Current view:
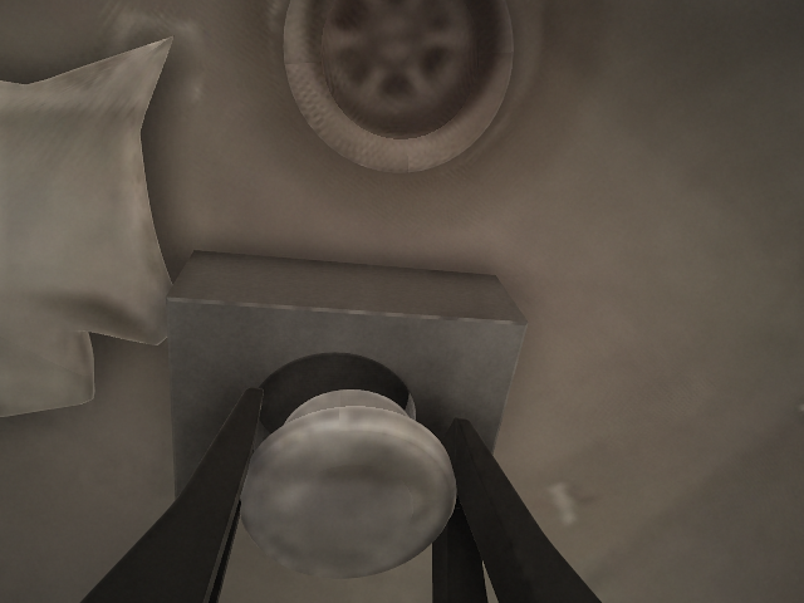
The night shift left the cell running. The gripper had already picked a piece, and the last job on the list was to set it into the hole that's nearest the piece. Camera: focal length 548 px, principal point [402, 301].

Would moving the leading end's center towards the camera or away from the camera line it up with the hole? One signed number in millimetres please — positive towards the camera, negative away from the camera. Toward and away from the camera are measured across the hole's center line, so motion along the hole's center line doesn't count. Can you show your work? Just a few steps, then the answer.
Leading end at [348, 445], hole at [332, 424]
Gap along the axis ≈ 4.1 mm
Pushed straight in, it lands at [347, 433]
Its miss has a component of 9.8 px away from the camera
Scale that way ≈ 3.56 px/mm
Offset = 9.8 / 3.56 = 2.8 mm
=> 2.8
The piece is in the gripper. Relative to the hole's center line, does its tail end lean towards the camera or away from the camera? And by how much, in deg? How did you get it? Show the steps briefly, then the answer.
If it were straight, the piece would be seen about 41° from end-on
It's seen about 42° from end-on
Its tail end leans 42 - 41 = 1° away from the camera, so its leading end points towards the camera
=> Away, 1°
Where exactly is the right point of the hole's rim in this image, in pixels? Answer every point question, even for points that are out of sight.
[415, 419]
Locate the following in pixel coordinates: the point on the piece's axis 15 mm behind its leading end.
[350, 498]
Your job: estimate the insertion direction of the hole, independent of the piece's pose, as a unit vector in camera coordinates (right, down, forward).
[-0.12, -0.44, 0.89]
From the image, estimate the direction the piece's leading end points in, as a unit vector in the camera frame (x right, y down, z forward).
[-0.11, -0.45, 0.88]
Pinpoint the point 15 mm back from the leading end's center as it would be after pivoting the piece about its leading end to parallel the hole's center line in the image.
[350, 497]
